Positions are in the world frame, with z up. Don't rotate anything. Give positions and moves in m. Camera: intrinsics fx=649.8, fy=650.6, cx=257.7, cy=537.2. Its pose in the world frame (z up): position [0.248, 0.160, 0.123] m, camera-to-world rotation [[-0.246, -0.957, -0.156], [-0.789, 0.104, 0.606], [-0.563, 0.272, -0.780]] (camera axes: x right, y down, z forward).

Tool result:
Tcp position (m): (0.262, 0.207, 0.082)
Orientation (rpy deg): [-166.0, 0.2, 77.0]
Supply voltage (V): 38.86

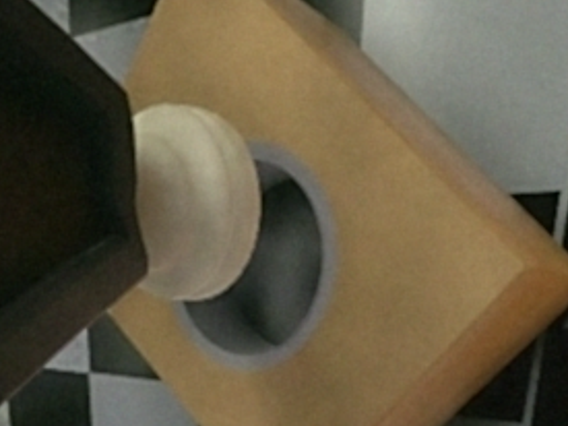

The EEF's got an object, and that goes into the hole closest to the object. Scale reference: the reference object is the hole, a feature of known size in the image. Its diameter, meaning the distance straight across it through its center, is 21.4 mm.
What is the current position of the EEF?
(0.262, 0.207, 0.082)
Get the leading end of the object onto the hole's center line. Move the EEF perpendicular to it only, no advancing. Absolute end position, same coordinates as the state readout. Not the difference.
(0.257, 0.208, 0.082)
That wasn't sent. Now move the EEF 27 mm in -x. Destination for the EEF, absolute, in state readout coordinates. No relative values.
(0.235, 0.207, 0.082)
